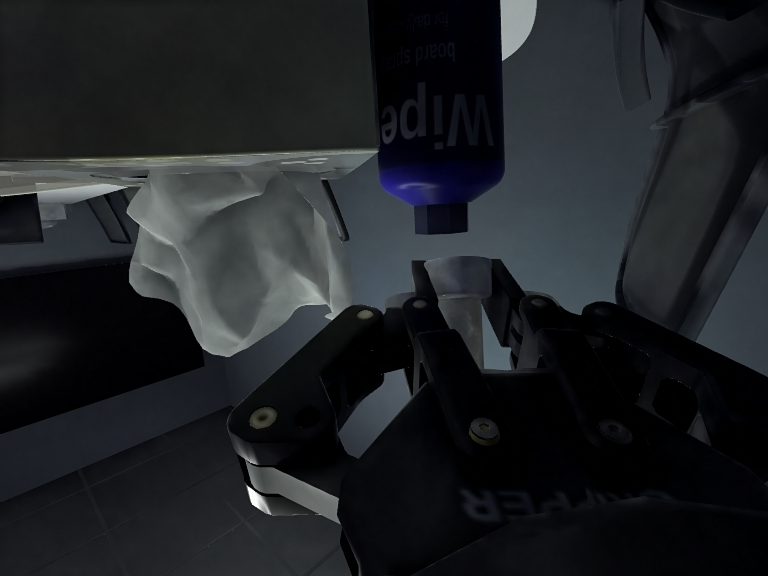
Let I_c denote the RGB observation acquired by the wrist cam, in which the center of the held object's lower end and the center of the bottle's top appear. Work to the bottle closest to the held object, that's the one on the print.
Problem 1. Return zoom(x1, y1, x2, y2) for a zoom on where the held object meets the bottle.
zoom(420, 170, 600, 350)
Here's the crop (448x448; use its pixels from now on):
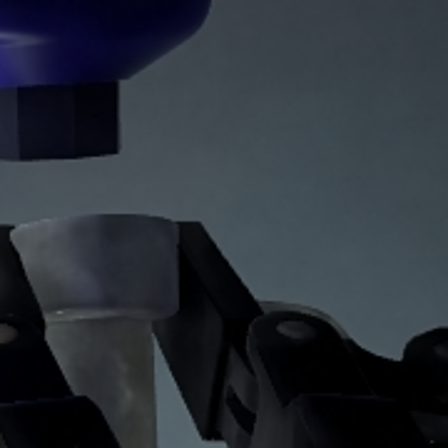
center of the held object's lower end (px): (91, 229)
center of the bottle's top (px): (55, 155)
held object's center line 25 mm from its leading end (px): (98, 375)
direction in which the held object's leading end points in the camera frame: [-0.02, -0.99, 0.12]
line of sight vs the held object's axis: 80 deg
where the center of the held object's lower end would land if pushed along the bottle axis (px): (90, 153)
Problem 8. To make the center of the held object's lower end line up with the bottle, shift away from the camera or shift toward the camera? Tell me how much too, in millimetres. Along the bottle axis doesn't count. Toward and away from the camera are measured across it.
Hard to tell from this view: probably between 20 mm toward and 3 mm away. A closer look or another angle would help.
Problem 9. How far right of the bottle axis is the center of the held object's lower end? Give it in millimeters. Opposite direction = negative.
+6
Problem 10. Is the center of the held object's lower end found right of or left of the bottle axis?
right
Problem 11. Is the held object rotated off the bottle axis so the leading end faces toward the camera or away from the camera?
away
